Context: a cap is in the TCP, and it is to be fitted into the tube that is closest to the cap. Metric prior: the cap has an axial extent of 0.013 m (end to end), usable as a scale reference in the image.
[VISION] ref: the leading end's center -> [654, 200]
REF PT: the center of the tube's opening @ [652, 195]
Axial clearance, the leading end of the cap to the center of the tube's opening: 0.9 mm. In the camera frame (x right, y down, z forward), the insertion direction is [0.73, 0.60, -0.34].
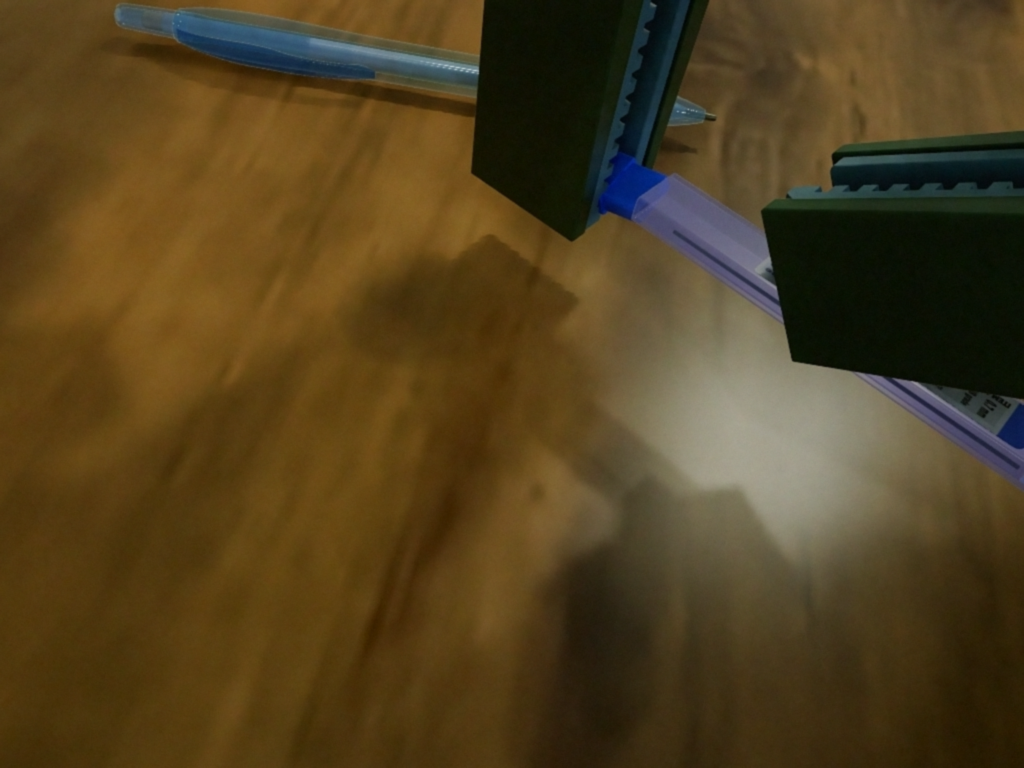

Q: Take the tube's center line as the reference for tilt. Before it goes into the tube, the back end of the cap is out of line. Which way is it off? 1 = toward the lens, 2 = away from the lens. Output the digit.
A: 2

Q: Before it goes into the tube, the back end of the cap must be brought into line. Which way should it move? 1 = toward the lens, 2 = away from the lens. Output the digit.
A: 1

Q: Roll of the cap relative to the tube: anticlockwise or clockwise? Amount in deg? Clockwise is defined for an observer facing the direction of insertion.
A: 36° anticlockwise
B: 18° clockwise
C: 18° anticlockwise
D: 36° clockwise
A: B

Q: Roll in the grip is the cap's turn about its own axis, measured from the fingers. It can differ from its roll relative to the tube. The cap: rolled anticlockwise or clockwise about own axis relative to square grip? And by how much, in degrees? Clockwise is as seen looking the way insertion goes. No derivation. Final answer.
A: Clockwise, 18°

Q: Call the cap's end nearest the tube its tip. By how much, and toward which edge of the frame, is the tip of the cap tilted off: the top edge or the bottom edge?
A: 11° toward the top edge

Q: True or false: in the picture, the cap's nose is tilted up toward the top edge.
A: True

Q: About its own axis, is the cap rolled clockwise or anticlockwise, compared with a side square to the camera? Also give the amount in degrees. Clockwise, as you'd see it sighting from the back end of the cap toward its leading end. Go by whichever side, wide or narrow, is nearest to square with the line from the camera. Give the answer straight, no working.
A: Anticlockwise, 36°

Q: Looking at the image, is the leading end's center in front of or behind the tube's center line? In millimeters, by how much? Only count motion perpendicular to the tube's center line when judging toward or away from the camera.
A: Behind, 4.2 mm

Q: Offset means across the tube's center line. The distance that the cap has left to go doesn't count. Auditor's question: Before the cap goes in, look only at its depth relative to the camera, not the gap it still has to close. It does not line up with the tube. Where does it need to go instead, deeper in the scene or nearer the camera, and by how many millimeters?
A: Nearer the camera, 4.2 mm

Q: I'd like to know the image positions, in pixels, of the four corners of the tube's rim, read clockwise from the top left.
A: [638, 199], [672, 174], [666, 192], [632, 216]

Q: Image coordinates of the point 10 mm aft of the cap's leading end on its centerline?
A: [606, 181]

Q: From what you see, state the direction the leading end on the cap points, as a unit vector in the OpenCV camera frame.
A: [0.75, 0.43, -0.51]

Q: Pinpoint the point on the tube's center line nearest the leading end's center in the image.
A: [648, 193]

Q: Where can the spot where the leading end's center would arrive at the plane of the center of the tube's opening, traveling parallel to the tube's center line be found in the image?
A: [658, 203]

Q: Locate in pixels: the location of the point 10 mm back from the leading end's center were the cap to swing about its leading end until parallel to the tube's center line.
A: [608, 169]
